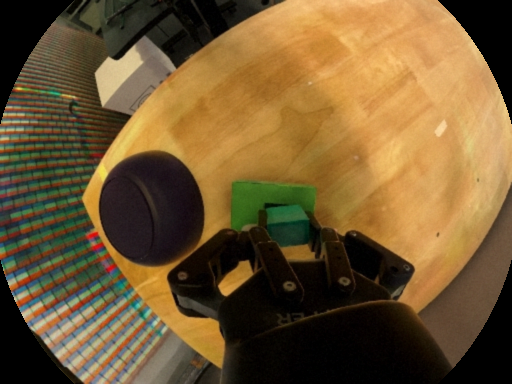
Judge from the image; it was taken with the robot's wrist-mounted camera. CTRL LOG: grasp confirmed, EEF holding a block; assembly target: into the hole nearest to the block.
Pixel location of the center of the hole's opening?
[280, 217]
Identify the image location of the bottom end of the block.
[283, 217]
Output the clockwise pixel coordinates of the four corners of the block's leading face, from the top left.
[265, 207], [300, 203], [300, 227], [267, 231]
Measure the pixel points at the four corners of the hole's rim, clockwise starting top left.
[263, 202], [299, 205], [296, 231], [261, 228]
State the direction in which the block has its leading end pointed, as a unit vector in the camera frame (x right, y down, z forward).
[0.02, -0.28, 0.96]
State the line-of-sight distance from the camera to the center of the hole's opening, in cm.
18.2 cm
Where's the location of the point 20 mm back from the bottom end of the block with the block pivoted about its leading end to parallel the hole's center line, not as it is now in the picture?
[283, 224]
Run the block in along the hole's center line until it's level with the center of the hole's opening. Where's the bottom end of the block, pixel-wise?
[283, 216]
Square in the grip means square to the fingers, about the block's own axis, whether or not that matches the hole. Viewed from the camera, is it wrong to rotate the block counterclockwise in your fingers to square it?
Yes
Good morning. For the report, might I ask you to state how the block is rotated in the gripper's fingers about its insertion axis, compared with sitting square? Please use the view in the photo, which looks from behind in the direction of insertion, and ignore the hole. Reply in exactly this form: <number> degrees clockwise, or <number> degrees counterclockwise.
9 degrees counterclockwise
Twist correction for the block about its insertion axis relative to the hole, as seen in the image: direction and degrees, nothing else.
clockwise 9°
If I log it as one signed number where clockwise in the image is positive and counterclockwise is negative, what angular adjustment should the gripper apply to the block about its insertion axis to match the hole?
9°
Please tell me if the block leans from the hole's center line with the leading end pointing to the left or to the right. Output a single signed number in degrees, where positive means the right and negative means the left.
-6
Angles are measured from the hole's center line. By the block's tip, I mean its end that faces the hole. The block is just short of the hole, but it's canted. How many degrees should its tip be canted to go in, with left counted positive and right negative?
-6°
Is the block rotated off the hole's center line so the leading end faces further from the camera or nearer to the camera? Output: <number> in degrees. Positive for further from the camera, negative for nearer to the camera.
-9
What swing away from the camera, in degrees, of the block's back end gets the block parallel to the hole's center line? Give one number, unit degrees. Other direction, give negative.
-9
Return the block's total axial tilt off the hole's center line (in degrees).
11
